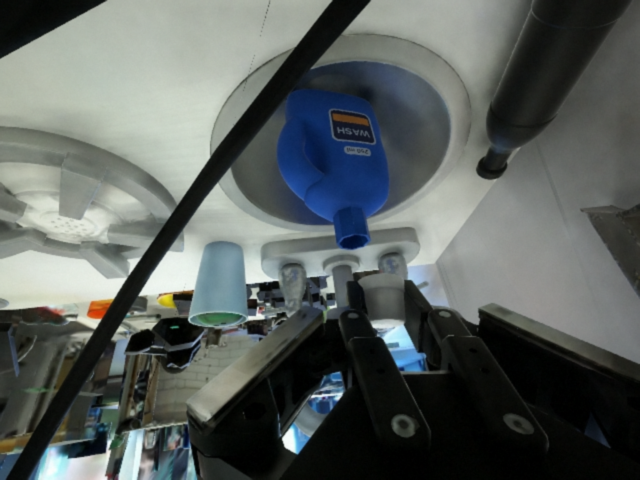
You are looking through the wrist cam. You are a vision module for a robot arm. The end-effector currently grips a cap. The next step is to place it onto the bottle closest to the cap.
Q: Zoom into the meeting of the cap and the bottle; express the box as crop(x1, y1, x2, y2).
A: crop(320, 200, 460, 340)
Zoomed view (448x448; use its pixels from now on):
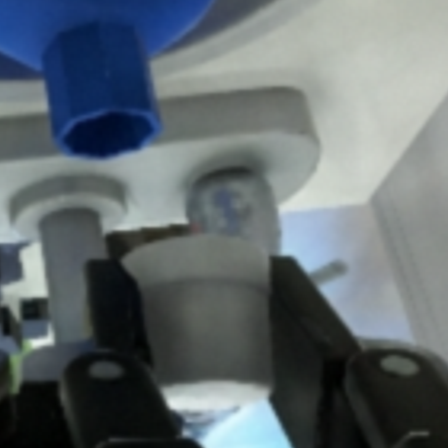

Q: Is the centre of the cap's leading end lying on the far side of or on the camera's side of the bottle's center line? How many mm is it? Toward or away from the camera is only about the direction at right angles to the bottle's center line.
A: 3 mm to the far side

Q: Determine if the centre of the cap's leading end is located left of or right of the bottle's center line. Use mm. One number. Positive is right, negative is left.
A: 10

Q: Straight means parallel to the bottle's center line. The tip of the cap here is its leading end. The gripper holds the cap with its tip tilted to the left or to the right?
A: The tip is tilted to the right.

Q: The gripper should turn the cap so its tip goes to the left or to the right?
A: So the tip goes to the left.

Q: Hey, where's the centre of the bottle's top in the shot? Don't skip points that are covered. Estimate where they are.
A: (108, 135)

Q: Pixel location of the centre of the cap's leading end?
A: (192, 262)

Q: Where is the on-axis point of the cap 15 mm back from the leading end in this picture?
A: (201, 348)

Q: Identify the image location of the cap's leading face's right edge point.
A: (268, 257)

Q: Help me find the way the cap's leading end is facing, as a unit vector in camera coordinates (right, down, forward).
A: [0.00, -0.87, 0.49]

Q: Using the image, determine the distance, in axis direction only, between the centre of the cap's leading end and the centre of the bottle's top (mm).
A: 26

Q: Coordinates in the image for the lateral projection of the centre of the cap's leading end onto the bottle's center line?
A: (131, 266)

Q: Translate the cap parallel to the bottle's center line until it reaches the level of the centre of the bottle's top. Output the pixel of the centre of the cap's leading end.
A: (164, 132)
